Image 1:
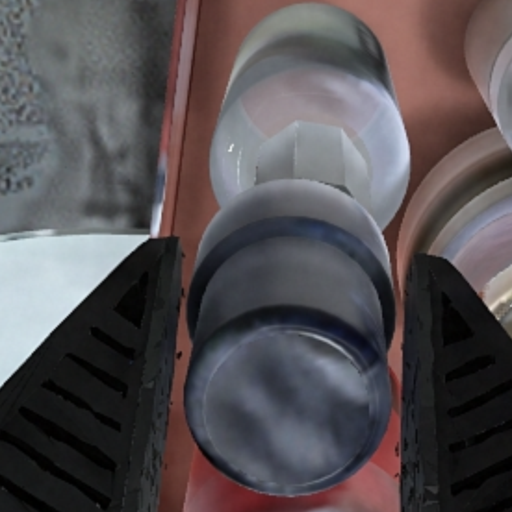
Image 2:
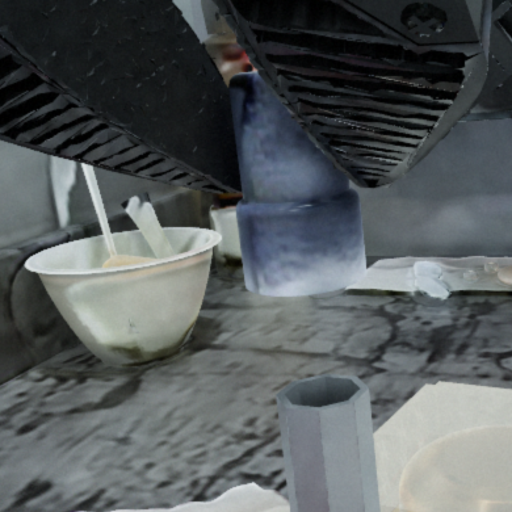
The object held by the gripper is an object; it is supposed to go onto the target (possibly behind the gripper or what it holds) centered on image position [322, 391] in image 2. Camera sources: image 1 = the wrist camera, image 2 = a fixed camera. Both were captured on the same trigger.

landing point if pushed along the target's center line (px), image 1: (295, 218)
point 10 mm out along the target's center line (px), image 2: (316, 337)
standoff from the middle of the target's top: 20 mm
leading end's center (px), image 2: (306, 278)
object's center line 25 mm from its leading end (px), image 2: (290, 133)
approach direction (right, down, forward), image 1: [0.04, -0.33, 0.94]
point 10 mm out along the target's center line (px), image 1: (308, 267)

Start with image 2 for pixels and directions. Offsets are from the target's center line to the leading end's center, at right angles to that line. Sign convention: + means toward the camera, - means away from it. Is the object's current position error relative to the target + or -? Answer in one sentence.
The error is -.

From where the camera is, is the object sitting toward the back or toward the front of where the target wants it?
back
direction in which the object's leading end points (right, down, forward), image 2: [0.08, 0.96, 0.26]

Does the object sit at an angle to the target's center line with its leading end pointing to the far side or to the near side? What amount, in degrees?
far side, 0.6°
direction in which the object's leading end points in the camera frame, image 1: [0.04, -0.34, 0.94]
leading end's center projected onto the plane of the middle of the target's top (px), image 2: (318, 384)
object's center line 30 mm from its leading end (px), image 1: (288, 385)
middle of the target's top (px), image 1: (308, 240)
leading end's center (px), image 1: (292, 271)
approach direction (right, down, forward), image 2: [0.08, 0.97, 0.25]
